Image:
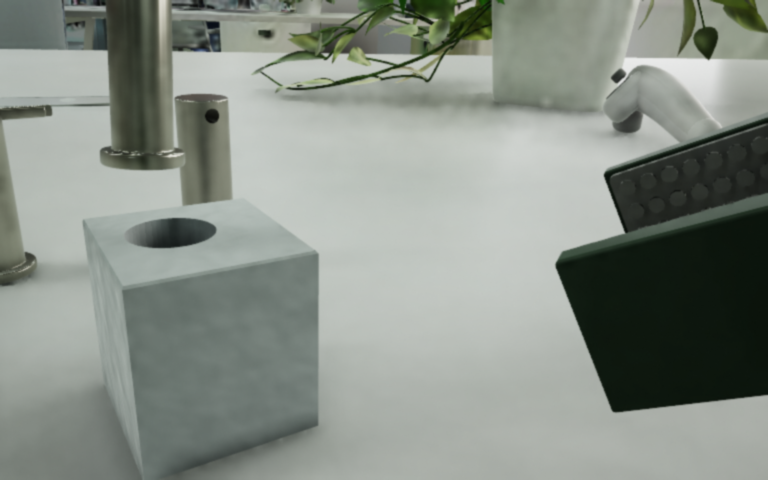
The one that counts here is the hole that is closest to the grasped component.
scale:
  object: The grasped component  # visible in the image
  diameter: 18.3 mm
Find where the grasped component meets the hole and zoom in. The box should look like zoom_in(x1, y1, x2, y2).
zoom_in(0, 0, 440, 440)
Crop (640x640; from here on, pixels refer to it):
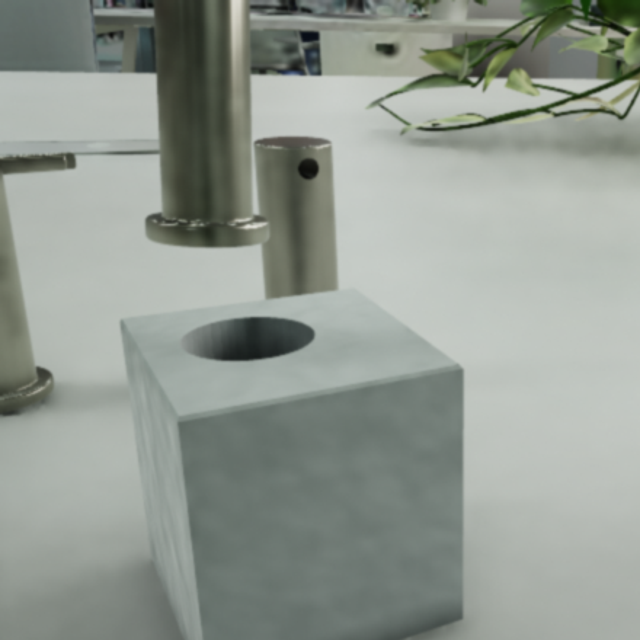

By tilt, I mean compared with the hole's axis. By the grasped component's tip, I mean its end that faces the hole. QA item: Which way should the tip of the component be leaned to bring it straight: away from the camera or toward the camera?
The tip should be leaned 5° away from the camera.

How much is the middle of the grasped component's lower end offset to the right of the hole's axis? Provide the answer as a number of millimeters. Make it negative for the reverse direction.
-5

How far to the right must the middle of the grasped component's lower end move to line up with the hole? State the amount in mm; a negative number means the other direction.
5

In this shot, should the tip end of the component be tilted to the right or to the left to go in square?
It should be tilted to the right.

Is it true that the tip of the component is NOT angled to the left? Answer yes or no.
no

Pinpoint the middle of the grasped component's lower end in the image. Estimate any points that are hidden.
(208, 239)

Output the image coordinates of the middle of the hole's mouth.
(248, 337)

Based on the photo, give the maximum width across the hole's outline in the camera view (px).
135

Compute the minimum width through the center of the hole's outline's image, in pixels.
43

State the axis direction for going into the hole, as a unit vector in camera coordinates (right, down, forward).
[-0.04, 0.94, 0.35]

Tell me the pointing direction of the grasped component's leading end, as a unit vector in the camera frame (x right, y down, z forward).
[-0.07, 0.97, 0.25]

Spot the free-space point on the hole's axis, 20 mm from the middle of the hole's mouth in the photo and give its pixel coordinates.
(239, 220)

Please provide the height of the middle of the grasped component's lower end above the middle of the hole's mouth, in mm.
17

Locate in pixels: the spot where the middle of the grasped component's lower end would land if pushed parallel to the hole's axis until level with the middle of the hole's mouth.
(218, 342)

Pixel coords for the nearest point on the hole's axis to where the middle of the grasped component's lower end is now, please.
(240, 235)
